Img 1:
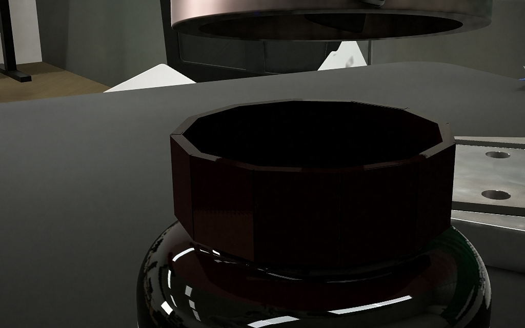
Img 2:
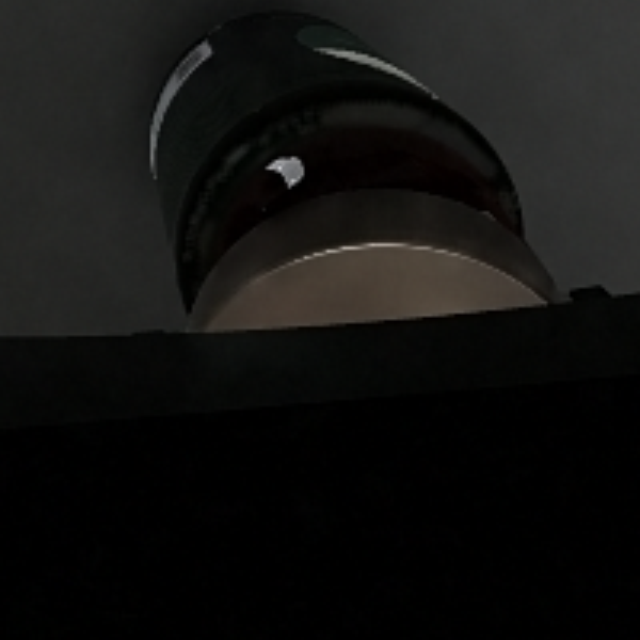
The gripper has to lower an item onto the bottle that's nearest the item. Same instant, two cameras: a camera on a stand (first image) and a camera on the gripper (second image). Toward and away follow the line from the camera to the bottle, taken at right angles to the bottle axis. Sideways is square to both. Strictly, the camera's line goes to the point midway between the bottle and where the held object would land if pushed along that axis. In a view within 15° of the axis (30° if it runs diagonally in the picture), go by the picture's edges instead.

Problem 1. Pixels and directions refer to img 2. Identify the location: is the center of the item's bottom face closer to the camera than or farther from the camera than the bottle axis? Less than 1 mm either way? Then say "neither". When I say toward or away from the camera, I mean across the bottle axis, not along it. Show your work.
Img 2: leading end at (379, 365), bottle at (399, 323)
Img 1: leading end at (328, 29), bottle at (311, 128)
Let g be the gap along the axis, d the offset away from img 2's camera, and s the offset to the right in img 2
s ≈ -6.0 mm
In img 2 it looks 3.5 mm out along the axis: 0.5 g + 0.87 d + 0.03 s = 3.5
In img 1 it looks 17.3 mm out along the axis: 0.97 g - 0.08 d - 0.24 s = 17.3
Solving: g = 15.9 mm, d = -4.9 mm
Final answer: closer

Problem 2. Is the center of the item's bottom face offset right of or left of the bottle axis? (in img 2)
left

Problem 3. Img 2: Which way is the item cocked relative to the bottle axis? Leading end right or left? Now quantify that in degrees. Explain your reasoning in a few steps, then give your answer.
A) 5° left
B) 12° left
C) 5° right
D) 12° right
Leading end at (379, 365)
10 mm back along its center line: (382, 402)
If it were straight, that would be at (399, 398)
The difference has a component of 16.0 px left
At about 7.51 px/mm, that's 16.0 / 7.51 = 2.1 mm
Its tail end leans asin(2.1 / 10) = 12° that way, so its leading end points right
Final answer: D

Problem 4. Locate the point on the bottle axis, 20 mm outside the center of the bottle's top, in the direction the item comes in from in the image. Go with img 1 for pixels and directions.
(312, 10)

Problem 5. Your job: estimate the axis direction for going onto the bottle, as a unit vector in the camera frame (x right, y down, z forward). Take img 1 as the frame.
[0.02, 0.95, 0.31]

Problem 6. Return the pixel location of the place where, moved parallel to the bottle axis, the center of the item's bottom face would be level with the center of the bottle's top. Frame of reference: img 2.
(352, 319)

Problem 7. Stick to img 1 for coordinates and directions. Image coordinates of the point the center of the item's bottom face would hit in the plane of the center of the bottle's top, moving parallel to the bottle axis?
(327, 118)

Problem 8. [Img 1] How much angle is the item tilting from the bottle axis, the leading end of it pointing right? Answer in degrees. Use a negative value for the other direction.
1
